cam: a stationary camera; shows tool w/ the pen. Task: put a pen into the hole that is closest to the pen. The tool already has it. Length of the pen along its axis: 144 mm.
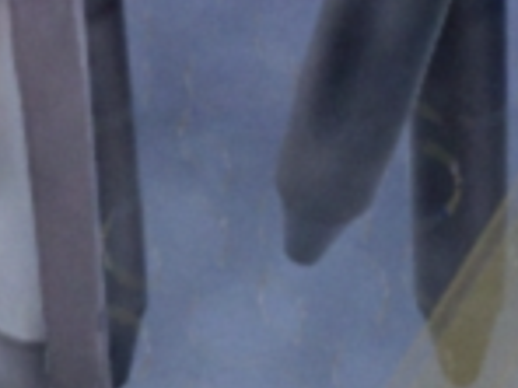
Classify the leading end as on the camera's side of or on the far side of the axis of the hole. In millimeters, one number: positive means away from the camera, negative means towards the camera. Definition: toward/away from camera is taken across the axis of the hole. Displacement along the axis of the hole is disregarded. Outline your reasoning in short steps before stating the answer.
Leading end at (301, 254), hole at (324, 289)
Gap along the axis ≈ 4.0 mm
Pushed straight in, it lands at (300, 283)
Its miss has a component of 5.2 px away from the camera
Scale that way ≈ 7.35 px/mm
Offset = 5.2 / 7.35 = 0.7 mm
Answer: 0.7
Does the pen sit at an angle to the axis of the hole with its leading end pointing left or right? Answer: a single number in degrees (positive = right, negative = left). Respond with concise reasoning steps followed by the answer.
Leading end at (301, 254)
30 mm back along its center line: (360, 77)
If it were straight, that would be at (305, 25)
The difference has a component of 56.4 px right
At about 10.99 px/mm, that's 56.4 / 10.99 = 5.1 mm
Its tail end leans asin(5.1 / 30) = 10° that way, so its leading end points left
Answer: -10
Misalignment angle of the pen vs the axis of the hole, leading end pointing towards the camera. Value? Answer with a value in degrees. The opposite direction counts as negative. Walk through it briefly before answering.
Leading end at (301, 254)
30 mm back along its center line: (360, 77)
If it were straight, that would be at (305, 25)
The difference has a component of 41.9 px towards the camera
At about 7.48 px/mm, that's 41.9 / 7.48 = 5.6 mm
Its tail end leans asin(5.6 / 30) = 11° that way, so its leading end points away from the camera
Answer: -11
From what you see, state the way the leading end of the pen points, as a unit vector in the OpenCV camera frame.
[-0.21, 0.49, 0.85]
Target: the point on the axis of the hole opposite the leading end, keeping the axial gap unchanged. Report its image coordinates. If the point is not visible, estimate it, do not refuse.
(325, 260)
